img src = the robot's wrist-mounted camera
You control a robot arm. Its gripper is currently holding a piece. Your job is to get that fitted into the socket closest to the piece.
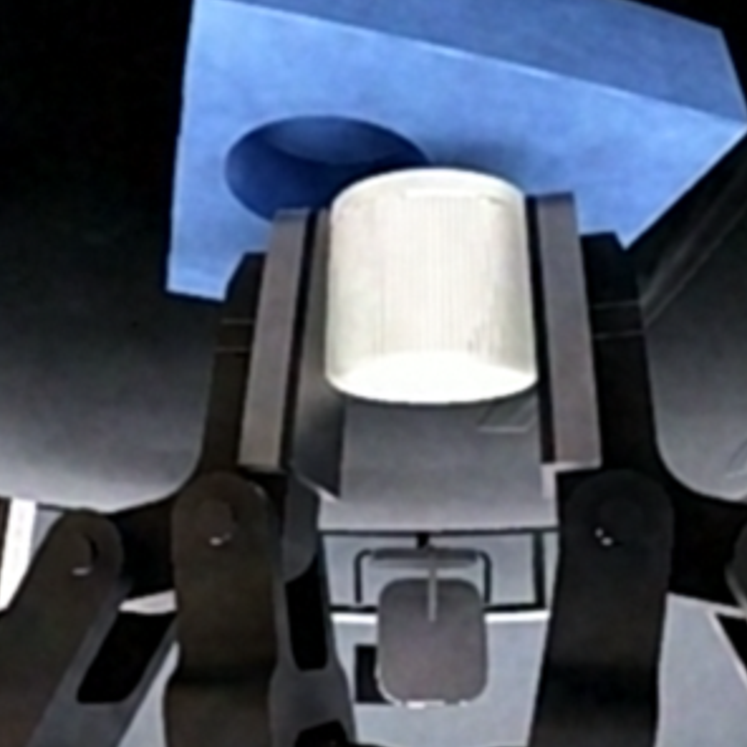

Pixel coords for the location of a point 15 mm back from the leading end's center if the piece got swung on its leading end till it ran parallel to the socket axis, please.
(432, 307)
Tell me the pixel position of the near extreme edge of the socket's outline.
(325, 115)
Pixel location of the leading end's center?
(431, 214)
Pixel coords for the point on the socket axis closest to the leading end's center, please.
(326, 213)
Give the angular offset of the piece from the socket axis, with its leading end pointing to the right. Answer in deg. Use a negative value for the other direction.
-1
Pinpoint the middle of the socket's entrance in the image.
(329, 182)
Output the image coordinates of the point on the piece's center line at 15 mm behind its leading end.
(432, 312)
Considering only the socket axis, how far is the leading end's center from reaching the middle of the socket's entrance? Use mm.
5.5 mm
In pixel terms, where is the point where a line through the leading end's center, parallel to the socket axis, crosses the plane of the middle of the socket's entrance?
(431, 183)
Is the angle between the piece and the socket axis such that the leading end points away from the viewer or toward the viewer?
toward
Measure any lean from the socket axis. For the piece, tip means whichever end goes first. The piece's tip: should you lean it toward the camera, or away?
away
